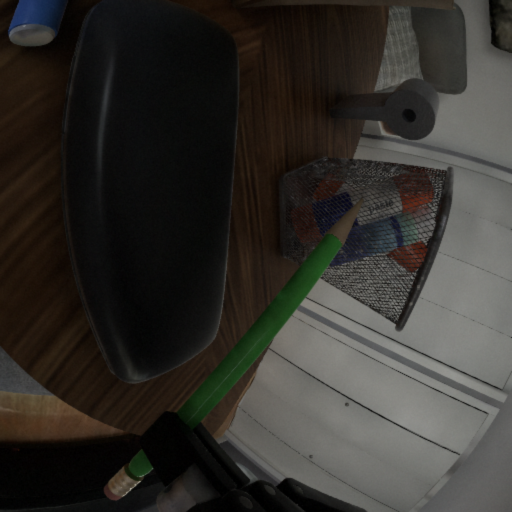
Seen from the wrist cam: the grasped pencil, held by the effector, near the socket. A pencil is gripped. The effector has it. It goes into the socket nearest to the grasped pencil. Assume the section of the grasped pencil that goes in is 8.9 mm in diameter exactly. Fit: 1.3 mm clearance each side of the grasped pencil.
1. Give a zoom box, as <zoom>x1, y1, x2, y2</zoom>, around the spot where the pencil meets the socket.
<zoom>280, 50, 490, 260</zoom>
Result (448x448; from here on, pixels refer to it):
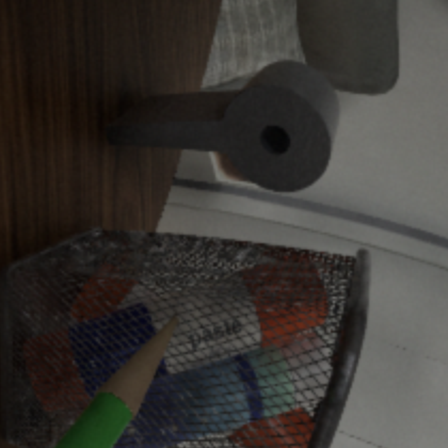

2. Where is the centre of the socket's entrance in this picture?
(274, 140)

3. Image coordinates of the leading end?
(175, 318)

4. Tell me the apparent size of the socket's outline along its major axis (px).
32

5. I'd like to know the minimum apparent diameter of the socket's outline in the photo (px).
27

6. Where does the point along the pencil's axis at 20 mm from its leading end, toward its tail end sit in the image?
(128, 387)

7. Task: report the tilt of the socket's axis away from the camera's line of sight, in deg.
21

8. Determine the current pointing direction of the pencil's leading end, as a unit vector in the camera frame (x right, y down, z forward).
[0.63, -0.75, 0.20]

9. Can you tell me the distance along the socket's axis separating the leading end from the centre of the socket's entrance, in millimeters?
114.4

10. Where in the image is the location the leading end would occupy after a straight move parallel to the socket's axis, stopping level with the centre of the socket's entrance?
(276, 147)

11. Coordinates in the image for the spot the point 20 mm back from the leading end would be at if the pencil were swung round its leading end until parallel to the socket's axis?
(137, 378)

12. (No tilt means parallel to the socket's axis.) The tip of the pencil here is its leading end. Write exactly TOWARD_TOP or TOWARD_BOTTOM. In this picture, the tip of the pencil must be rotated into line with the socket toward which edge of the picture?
TOWARD_BOTTOM

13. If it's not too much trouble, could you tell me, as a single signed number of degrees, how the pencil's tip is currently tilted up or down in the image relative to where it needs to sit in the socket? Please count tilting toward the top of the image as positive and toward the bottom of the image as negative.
+12°

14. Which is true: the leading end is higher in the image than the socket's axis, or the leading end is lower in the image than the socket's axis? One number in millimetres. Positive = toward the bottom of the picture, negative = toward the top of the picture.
+2.5

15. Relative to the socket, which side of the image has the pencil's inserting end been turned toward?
Right

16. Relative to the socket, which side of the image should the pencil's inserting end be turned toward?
Left
